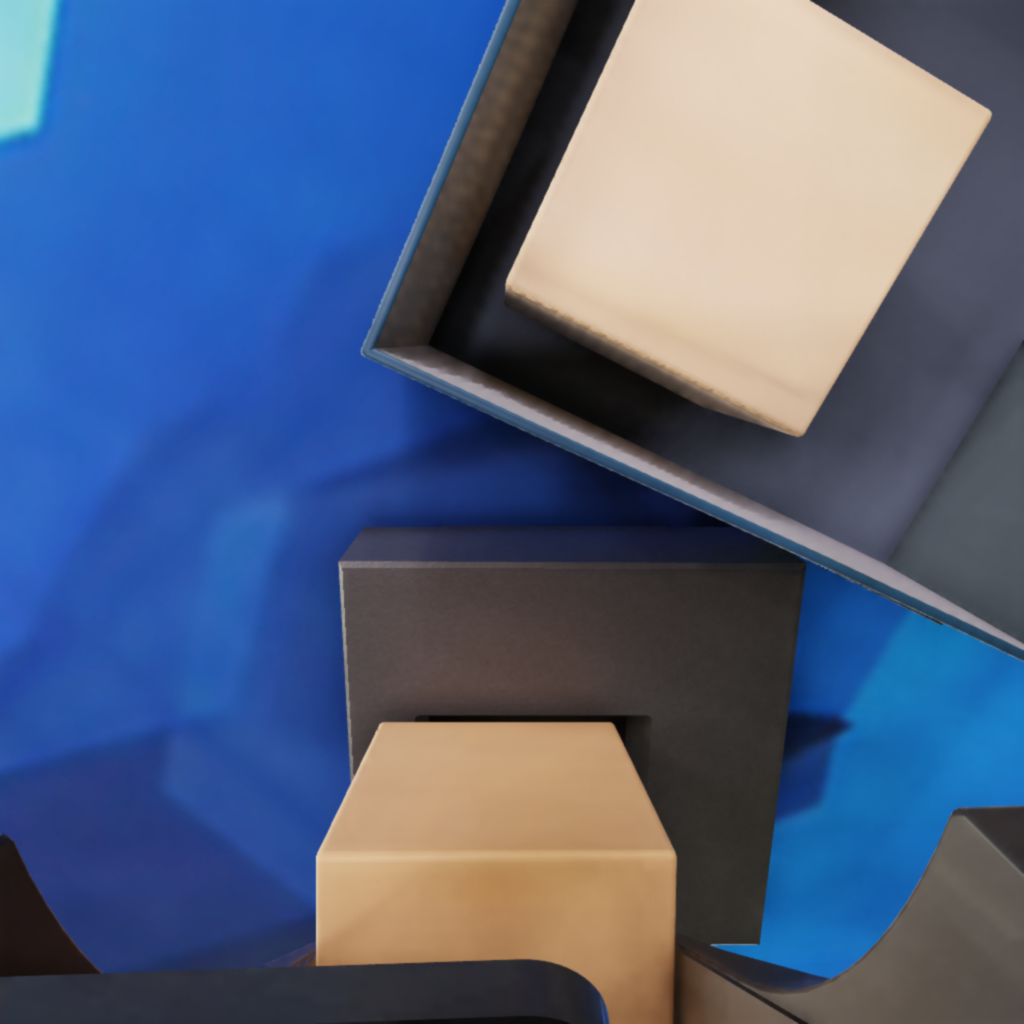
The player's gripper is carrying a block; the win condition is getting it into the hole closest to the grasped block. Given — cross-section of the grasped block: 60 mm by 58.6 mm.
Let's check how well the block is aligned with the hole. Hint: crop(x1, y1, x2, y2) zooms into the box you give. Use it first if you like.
crop(110, 464, 670, 1024)
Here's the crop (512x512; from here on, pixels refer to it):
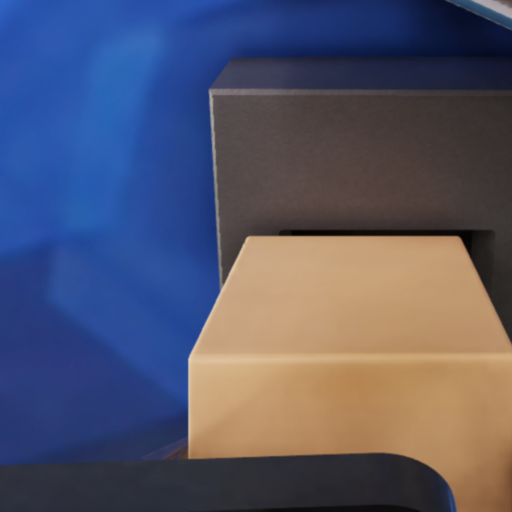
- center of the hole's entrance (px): (385, 325)
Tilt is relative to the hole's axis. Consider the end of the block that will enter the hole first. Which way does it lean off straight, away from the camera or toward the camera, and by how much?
Away from the camera, 11°
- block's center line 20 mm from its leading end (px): (353, 385)
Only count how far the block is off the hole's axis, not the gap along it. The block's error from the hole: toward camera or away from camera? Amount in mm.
Toward camera, 3.8 mm.
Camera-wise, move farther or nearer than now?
Farther
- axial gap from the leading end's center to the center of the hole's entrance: 11.0 mm
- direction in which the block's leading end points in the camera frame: [-0.02, -0.05, 1.00]
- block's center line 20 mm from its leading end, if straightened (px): (352, 400)
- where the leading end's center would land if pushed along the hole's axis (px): (353, 314)
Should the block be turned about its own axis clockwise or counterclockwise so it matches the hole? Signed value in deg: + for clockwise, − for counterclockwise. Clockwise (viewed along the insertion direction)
0
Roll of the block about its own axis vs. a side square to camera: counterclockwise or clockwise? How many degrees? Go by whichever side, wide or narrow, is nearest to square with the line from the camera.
0°
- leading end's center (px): (353, 341)
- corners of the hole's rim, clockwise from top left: (278, 229), (495, 229), (483, 411), (283, 412)
